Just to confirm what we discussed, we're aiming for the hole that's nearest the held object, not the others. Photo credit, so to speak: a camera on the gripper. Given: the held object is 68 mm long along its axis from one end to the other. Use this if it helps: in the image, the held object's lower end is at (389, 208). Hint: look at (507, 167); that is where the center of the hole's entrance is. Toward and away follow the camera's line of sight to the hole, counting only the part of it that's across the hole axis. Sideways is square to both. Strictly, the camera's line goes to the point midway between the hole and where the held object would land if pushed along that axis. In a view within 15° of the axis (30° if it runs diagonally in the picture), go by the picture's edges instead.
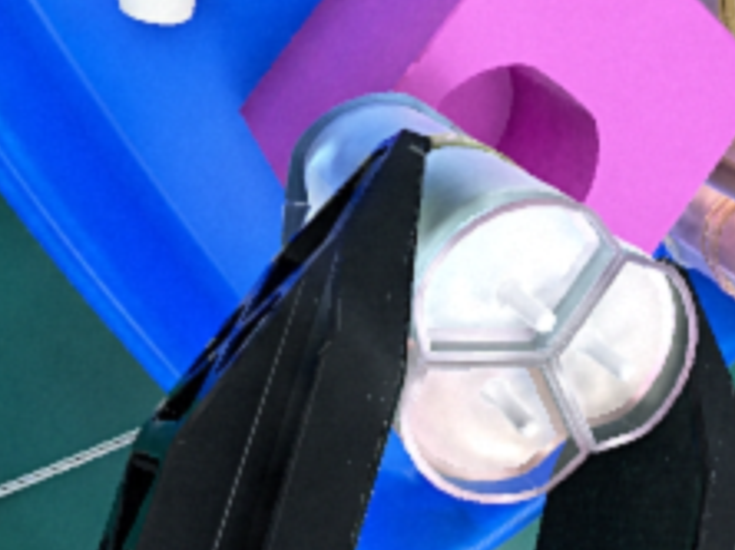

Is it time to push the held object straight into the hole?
No. Swing the held object's tail end 3.2° toward the bottom of the picture and 9.8° further from the camera, pivoting on its leading end. Move the held object 19.4 mm toward the top of the picture and 17.4 mm further from the camera. Then guide it straight in.
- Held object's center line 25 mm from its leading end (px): (434, 252)
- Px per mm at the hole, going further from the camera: 4.5
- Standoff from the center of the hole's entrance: 9.4 mm
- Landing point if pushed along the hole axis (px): (371, 186)
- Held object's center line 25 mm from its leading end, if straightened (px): (447, 277)
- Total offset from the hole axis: 26.1 mm
